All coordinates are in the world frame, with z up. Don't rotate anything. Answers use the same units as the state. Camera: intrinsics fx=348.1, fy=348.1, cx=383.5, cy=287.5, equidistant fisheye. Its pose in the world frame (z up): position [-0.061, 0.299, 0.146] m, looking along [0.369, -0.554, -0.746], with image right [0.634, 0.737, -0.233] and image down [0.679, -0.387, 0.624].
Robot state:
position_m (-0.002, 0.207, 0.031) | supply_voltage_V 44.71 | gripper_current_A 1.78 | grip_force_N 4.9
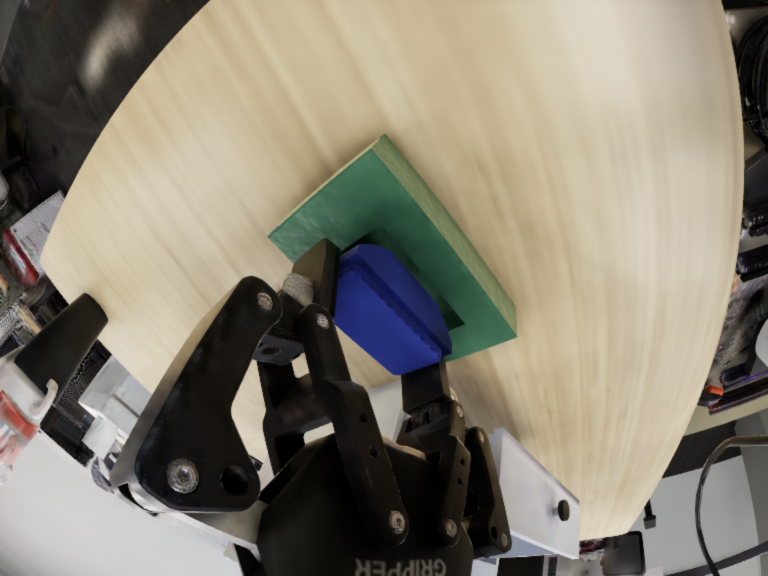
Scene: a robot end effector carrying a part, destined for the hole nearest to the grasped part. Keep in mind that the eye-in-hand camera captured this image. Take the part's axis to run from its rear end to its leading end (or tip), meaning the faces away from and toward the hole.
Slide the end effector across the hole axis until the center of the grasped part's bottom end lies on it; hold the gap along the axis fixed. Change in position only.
(0.006, 0.002, 0.000)
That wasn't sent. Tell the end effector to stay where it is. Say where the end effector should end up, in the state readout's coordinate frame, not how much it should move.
(-0.002, 0.207, 0.031)
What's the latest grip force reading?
4.9 N
